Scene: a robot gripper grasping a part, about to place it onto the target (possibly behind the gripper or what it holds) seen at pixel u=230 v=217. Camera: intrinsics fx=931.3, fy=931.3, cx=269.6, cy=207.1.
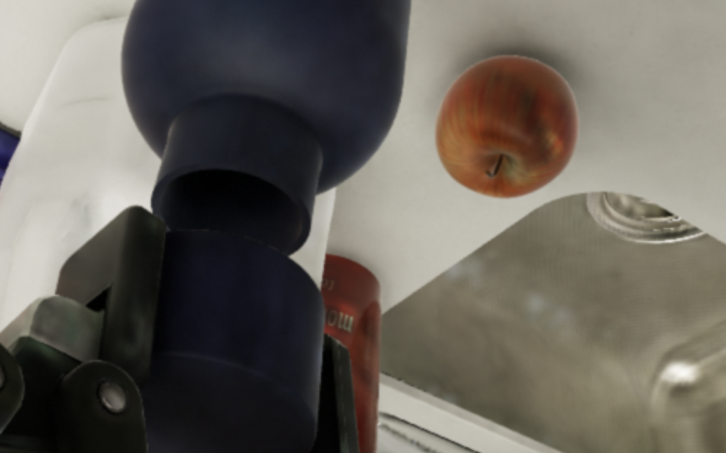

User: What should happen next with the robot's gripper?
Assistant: Swing the part's rear end 2° left and 5° to the far side, pivoting on its leading end. Shift the part 18.2 mm to the far side. Then slide it straight on.
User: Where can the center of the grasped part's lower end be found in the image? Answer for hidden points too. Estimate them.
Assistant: (211, 303)
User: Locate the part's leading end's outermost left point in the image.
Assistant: (98, 281)
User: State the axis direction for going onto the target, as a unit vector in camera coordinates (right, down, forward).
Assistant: [0.15, -0.77, 0.62]
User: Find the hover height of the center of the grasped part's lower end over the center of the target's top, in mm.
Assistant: 34.3
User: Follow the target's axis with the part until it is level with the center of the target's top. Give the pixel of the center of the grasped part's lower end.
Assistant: (242, 166)
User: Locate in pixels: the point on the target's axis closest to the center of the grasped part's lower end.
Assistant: (200, 349)
